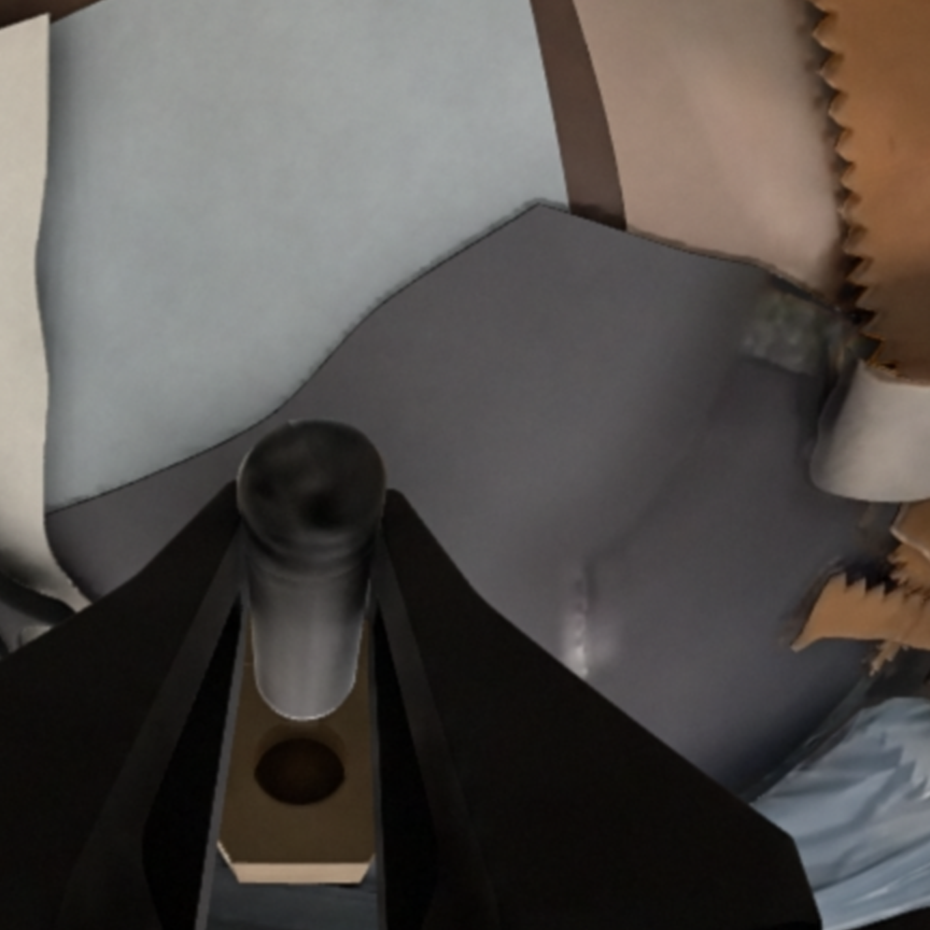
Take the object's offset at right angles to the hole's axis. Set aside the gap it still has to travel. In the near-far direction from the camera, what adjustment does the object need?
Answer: Move it nearer the camera.
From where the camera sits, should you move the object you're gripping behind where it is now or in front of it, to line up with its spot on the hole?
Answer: In front
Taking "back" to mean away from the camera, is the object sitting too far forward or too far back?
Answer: too far back
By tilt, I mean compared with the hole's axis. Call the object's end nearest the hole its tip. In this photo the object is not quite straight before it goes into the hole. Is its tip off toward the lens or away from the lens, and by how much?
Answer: Toward the lens, 3.6°
